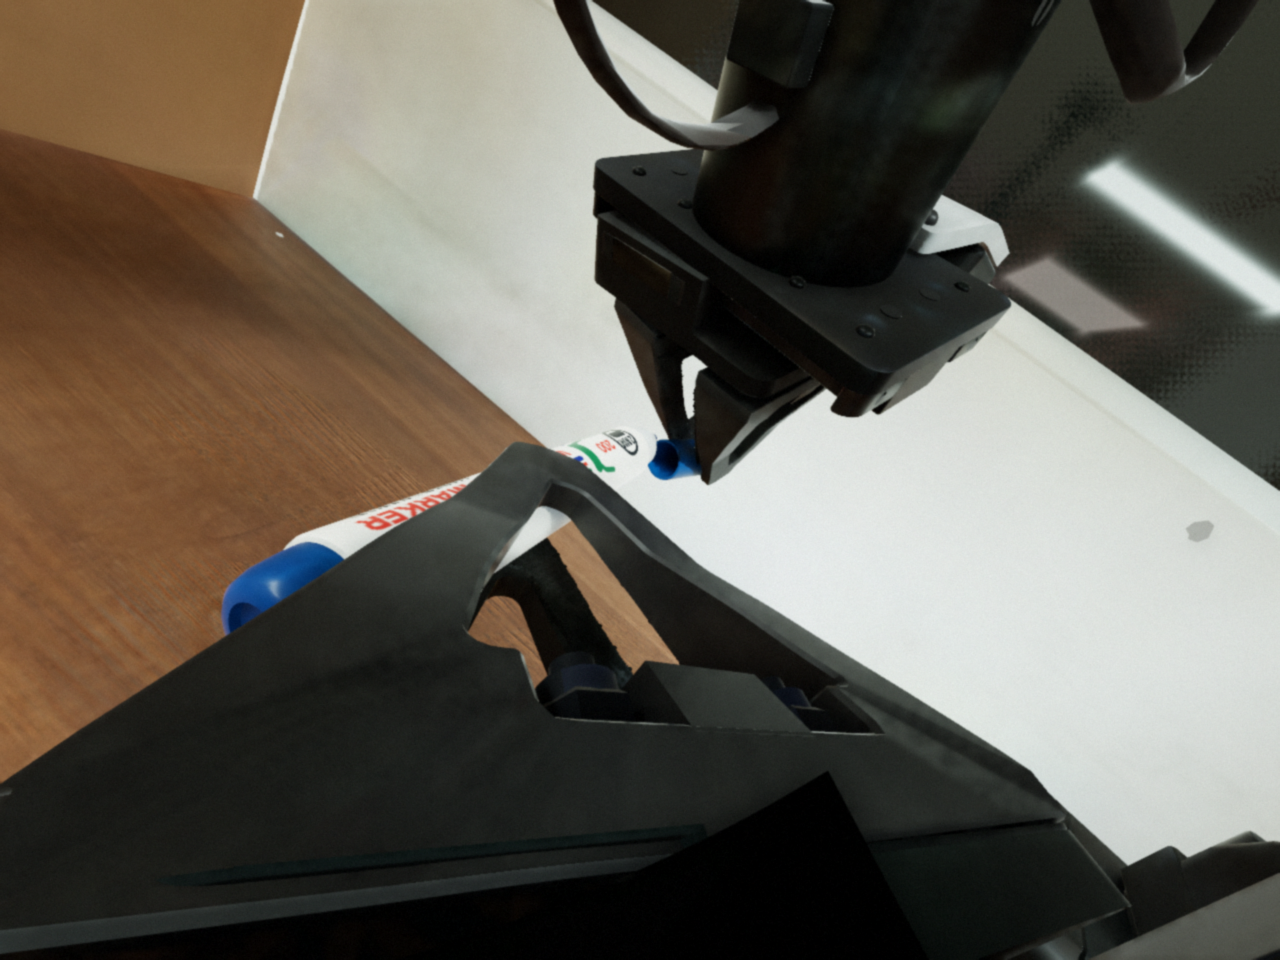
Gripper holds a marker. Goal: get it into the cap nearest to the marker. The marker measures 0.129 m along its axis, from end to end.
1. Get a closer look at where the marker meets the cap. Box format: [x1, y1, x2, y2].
[580, 360, 740, 520]
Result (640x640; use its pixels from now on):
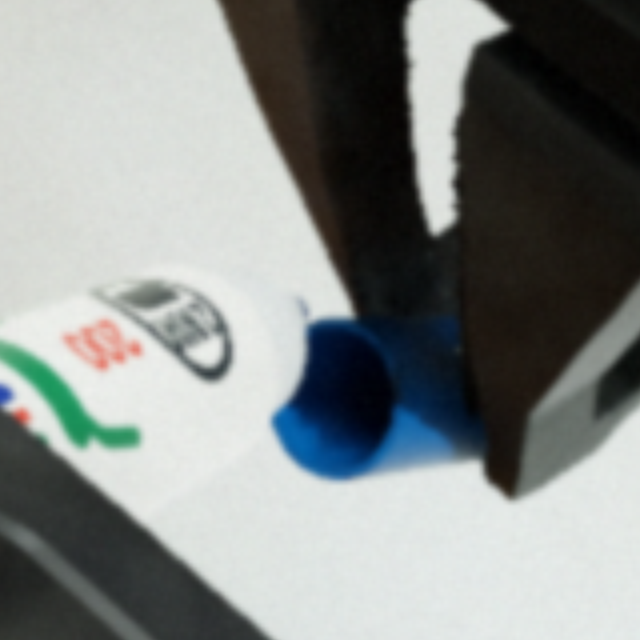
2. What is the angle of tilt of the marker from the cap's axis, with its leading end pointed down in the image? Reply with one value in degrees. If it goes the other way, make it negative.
-9.4
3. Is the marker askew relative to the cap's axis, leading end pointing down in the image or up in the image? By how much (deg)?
up, 9.4 degrees
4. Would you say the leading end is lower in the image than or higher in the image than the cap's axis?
higher
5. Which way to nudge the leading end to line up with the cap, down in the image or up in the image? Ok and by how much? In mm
down, 8 mm
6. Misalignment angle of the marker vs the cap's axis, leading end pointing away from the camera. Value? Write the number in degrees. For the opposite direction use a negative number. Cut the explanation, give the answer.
16.6
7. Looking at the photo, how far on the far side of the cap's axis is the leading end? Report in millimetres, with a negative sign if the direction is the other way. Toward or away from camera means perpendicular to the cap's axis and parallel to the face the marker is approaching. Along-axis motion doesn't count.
-5
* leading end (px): (296, 310)
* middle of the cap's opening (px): (333, 399)
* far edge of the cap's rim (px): (274, 400)
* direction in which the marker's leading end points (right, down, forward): [0.34, -0.23, 0.91]
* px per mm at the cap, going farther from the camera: 8.8
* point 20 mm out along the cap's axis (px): (201, 408)
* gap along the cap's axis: 13 mm
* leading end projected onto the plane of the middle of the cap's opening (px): (377, 310)
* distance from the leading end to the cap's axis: 10 mm
